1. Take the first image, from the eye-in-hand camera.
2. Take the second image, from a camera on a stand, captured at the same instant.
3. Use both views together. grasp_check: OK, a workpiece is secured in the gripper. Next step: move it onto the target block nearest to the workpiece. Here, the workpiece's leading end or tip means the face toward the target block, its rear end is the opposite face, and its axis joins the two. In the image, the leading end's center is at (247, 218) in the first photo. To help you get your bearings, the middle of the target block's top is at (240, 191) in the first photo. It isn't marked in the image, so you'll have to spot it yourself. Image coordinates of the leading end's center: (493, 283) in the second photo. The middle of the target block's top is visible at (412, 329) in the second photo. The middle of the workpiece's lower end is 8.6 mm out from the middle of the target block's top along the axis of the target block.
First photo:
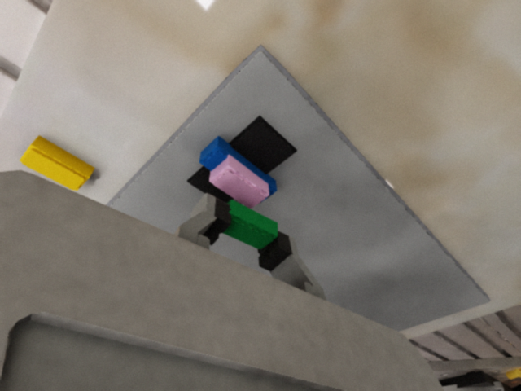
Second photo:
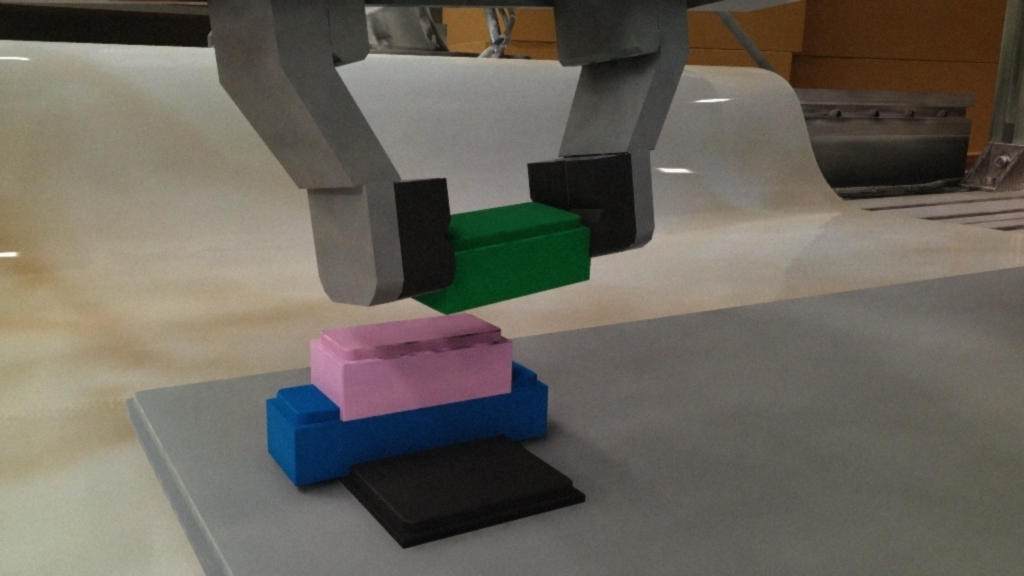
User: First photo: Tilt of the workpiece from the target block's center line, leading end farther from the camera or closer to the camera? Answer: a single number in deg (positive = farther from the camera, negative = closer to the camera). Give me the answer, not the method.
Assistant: -2
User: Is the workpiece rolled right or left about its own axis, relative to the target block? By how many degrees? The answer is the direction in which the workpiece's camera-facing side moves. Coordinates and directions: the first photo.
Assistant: 10° left
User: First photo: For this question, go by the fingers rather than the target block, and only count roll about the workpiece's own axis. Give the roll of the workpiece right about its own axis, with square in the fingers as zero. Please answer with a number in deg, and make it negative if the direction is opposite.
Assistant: -1
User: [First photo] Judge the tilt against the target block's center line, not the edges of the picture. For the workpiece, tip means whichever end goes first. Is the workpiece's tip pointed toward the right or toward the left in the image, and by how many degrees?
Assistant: Toward the right, 5°
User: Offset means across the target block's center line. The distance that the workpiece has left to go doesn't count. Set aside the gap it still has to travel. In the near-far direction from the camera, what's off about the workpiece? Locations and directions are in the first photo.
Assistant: It's too far from the camera.
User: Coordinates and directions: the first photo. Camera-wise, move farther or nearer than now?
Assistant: Nearer
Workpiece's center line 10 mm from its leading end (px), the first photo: (245, 232)
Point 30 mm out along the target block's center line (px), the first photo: (240, 233)
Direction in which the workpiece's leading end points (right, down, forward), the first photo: [0.05, -0.73, 0.69]
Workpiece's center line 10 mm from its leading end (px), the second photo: (494, 228)
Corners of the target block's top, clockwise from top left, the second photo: (316, 329), (468, 311), (505, 329), (345, 351)
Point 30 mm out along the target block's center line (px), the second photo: (412, 158)
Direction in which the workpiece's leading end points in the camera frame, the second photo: [-0.04, 0.95, 0.32]
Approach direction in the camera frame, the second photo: [-0.02, 0.97, 0.22]
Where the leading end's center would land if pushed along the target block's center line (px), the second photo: (492, 331)
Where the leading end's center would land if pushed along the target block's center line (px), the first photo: (247, 207)
